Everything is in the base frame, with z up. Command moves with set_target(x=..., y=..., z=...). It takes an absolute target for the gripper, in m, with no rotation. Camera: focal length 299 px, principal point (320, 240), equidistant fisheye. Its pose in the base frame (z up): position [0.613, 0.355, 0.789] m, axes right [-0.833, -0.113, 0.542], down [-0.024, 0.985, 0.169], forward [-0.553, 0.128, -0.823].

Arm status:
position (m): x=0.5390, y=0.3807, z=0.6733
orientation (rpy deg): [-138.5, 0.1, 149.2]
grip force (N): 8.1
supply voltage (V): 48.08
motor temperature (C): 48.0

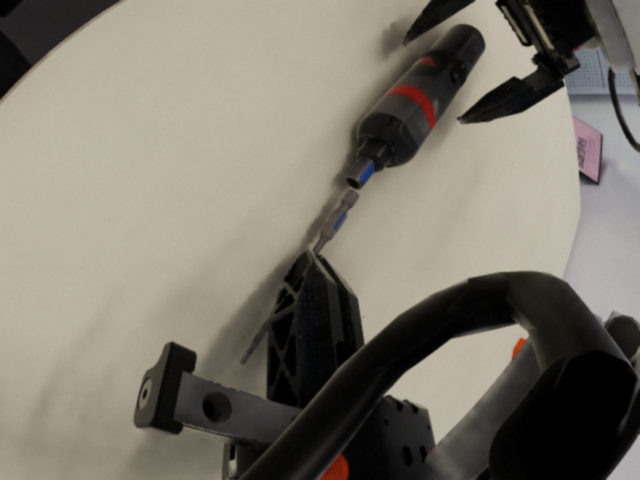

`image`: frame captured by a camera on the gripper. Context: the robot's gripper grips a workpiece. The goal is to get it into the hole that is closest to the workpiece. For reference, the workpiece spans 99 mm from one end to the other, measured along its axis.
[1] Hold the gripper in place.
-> set_target(x=0.5390, y=0.3807, z=0.6733)

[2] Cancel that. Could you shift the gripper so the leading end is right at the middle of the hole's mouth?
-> set_target(x=0.5389, y=0.3761, z=0.6709)
